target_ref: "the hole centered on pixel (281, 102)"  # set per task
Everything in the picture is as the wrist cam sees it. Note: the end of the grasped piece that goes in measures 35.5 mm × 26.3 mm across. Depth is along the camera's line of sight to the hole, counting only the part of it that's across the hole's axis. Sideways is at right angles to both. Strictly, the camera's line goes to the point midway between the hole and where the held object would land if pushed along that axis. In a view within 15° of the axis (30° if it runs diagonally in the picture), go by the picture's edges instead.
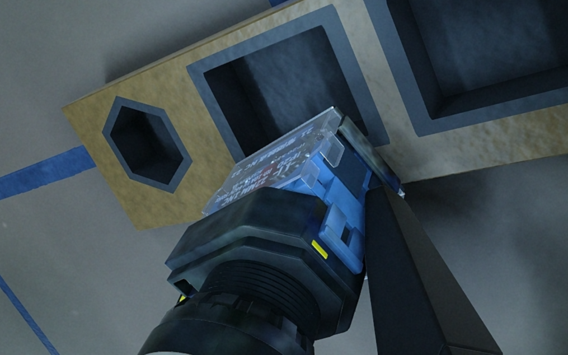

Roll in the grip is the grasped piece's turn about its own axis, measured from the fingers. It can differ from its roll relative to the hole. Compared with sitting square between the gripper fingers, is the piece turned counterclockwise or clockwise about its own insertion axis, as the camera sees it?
Counterclockwise
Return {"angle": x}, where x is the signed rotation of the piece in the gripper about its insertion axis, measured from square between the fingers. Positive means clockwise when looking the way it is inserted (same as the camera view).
{"angle": -6.9}
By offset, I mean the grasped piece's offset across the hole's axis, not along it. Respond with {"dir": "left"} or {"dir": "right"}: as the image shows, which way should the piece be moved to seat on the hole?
{"dir": "left"}
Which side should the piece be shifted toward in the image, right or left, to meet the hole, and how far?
Left, 18.0 mm
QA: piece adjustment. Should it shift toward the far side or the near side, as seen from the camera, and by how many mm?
Near side, 1.9 mm
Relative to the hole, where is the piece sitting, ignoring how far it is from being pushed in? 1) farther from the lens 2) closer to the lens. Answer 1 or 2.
1
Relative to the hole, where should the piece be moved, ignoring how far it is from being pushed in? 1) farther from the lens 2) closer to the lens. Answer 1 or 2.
2
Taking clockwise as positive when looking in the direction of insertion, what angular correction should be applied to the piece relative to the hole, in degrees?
12.3°
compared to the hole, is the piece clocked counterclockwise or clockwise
counterclockwise
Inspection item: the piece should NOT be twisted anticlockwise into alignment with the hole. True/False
True
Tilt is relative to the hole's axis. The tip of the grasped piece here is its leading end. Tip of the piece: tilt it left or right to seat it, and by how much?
Right by 9.8°
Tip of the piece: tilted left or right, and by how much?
Left by 9.8°
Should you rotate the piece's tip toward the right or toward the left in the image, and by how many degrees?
Toward the right, 9.8°
